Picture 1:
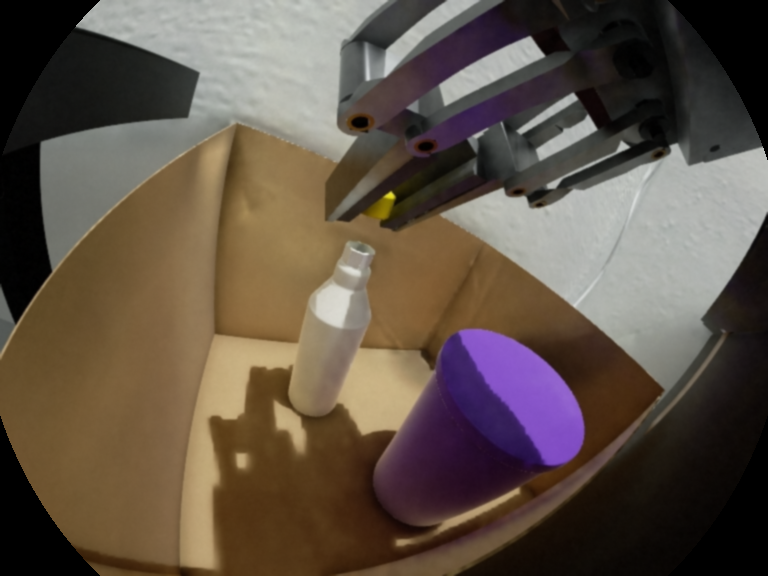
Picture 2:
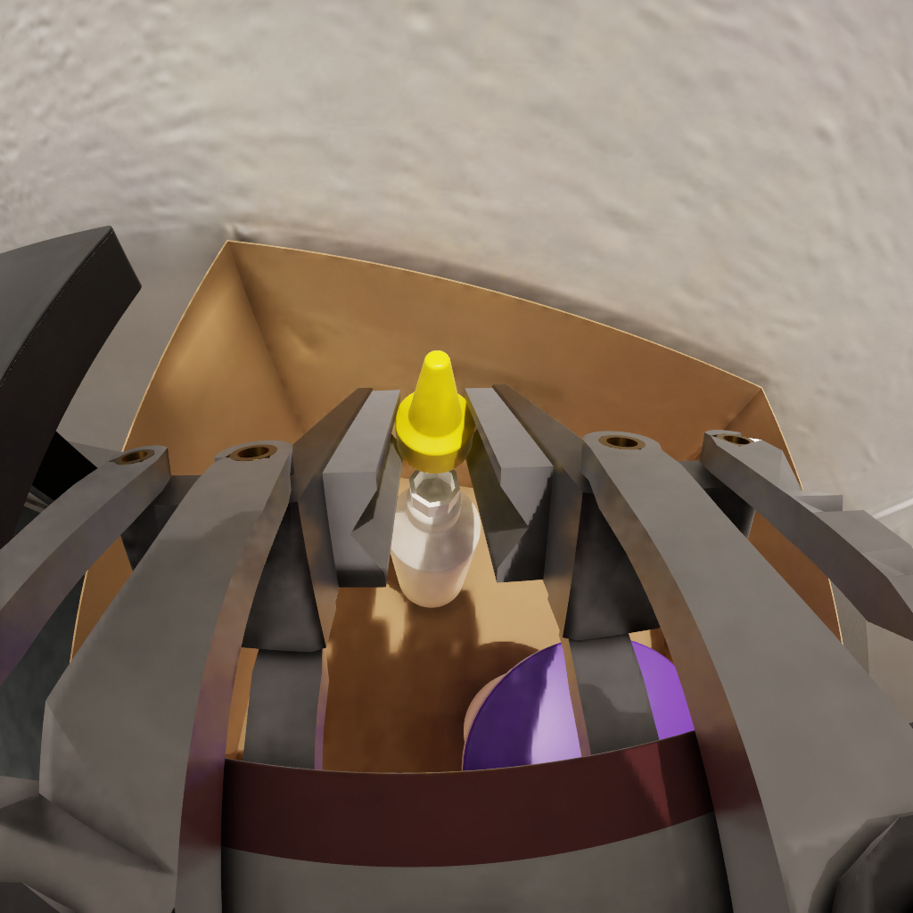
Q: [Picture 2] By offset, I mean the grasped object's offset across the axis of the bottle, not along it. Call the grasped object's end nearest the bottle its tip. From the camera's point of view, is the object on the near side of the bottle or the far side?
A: The far side.
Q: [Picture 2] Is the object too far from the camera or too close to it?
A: Too far from the camera, by 4.4 mm.
